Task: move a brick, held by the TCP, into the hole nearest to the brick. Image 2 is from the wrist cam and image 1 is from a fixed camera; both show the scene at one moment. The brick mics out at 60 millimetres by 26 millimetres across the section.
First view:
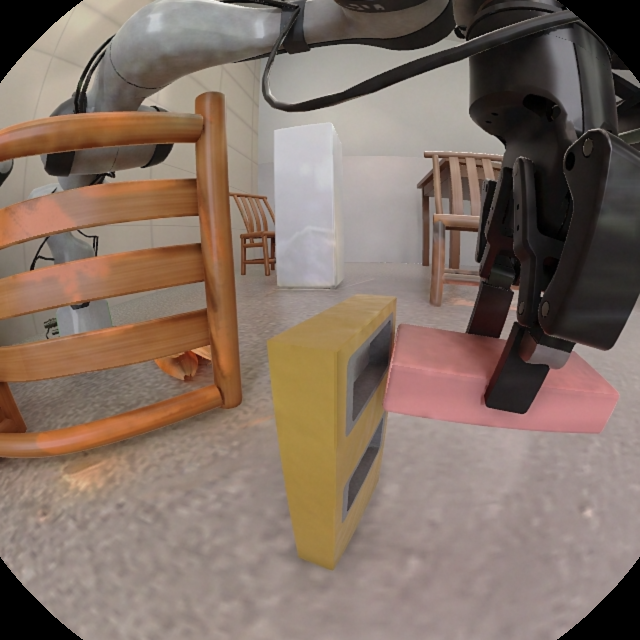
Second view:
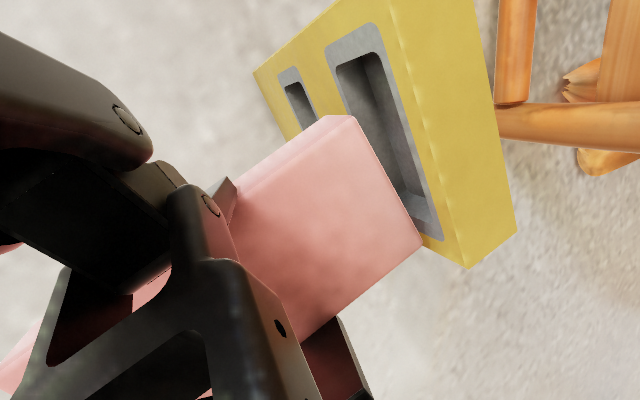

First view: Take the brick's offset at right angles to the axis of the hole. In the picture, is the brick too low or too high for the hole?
It's too high in the picture.
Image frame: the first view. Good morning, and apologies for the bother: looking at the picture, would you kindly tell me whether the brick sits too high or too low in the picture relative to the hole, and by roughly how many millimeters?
Too high, by 2.8 mm
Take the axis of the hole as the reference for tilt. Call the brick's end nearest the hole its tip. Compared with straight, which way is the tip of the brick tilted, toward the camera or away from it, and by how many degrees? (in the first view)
Toward the camera, 9°
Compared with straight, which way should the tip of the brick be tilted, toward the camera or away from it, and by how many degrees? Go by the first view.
Away from the camera, 9°
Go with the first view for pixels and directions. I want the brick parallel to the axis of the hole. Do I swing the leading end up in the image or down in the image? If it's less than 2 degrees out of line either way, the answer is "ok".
ok
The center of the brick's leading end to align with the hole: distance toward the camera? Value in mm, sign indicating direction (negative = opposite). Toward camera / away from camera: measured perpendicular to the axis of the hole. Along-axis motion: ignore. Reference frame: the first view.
11.2
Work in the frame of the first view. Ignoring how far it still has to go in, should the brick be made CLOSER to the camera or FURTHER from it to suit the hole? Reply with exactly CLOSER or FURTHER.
CLOSER
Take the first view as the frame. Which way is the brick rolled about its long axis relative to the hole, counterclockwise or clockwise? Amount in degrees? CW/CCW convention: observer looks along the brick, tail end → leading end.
counterclockwise, 1 degree
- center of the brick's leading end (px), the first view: (391, 360)
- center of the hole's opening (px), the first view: (375, 363)
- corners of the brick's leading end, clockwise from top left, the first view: (398, 322), (392, 358), (380, 411), (389, 363)
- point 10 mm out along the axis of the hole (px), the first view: (394, 366)
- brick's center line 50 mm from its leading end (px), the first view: (480, 374)
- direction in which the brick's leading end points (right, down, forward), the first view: [-0.94, -0.15, 0.29]
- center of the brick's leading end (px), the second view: (377, 178)
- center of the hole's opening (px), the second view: (383, 145)
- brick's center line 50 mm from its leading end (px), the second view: (274, 257)
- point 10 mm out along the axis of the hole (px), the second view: (362, 158)
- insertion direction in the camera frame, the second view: [0.83, -0.51, 0.23]
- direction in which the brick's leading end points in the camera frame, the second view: [0.80, -0.60, 0.10]
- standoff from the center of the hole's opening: 6.0 mm
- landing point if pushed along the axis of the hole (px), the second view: (389, 171)
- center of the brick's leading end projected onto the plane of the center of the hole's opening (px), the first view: (380, 359)
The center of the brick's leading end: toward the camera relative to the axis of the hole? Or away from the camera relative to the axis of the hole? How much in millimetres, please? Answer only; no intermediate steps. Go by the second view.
away, 6.5 mm
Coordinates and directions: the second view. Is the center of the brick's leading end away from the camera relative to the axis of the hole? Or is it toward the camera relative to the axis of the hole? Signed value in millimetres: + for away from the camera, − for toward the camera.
6.5
